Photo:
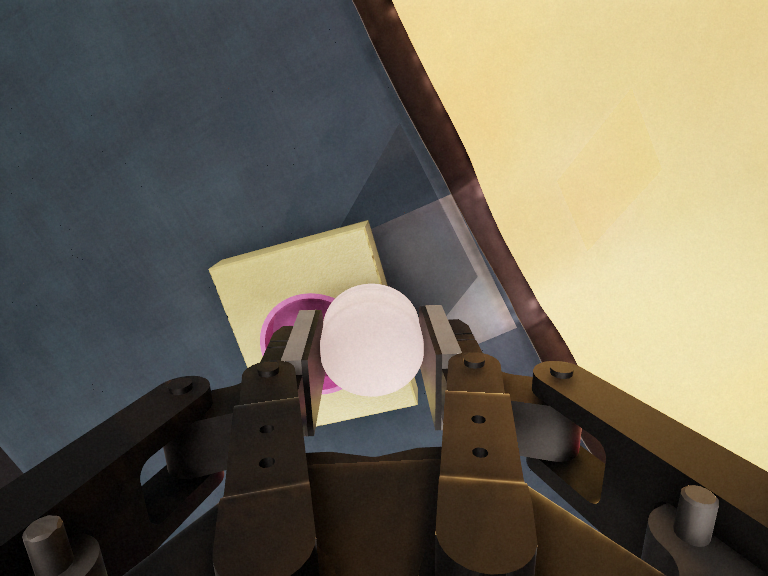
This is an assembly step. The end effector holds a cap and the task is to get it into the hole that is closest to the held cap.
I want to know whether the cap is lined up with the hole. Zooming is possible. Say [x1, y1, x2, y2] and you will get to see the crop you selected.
[210, 130, 630, 550]
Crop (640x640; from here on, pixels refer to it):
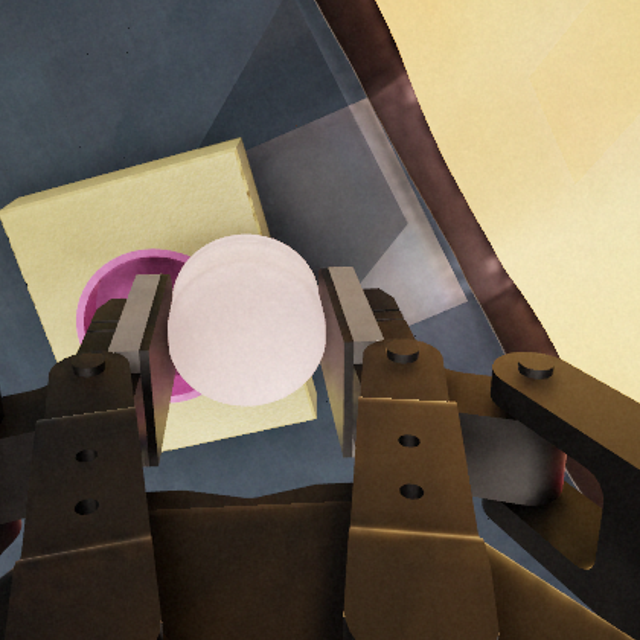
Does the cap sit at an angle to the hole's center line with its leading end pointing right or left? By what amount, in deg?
left, 6°
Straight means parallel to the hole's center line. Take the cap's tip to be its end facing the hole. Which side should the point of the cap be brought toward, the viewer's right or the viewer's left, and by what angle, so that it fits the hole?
The viewer's right, 6°
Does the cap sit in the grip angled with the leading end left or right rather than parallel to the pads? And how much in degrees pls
0°
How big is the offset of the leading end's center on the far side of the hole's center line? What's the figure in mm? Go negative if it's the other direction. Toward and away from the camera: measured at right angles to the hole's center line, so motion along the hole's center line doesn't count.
-14.3
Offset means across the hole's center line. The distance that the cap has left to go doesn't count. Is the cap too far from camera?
No
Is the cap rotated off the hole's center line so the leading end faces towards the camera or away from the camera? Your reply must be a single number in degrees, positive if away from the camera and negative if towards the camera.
0
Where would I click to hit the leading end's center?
(246, 303)
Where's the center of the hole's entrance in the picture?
(158, 328)
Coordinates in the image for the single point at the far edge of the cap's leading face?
(222, 365)
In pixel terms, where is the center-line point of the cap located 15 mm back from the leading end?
(246, 334)
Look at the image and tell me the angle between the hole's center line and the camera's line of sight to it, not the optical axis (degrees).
27°
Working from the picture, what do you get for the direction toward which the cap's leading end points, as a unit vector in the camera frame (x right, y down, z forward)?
[-0.04, -0.34, 0.94]
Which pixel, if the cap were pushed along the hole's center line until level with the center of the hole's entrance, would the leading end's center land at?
(247, 297)
